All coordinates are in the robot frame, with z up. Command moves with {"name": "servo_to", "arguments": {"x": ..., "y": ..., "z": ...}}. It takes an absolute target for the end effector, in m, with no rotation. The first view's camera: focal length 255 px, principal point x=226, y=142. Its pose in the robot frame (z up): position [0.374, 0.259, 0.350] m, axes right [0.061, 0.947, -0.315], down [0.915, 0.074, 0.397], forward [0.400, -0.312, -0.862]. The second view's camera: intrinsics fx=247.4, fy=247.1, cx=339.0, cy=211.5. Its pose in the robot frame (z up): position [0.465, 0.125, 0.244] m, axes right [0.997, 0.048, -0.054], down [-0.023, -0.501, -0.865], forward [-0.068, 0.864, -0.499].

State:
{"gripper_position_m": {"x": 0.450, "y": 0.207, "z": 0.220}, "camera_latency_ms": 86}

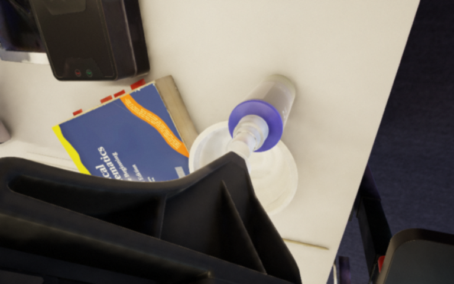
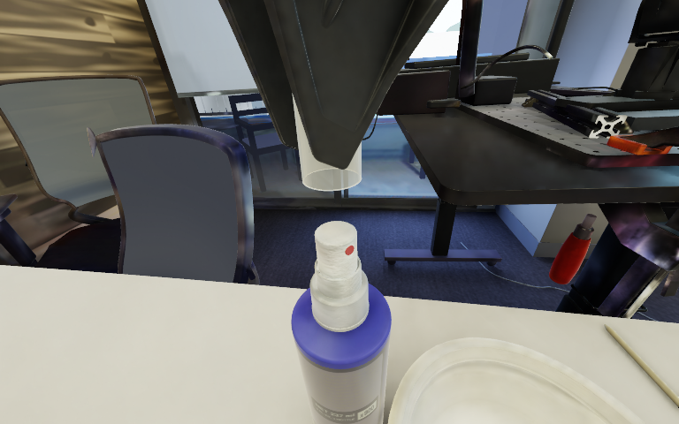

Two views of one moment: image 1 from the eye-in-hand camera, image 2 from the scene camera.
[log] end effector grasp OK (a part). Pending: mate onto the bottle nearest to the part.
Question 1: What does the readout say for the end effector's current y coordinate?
0.207 m
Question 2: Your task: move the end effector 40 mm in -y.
{"name": "servo_to", "arguments": {"x": 0.450, "y": 0.167, "z": 0.220}}
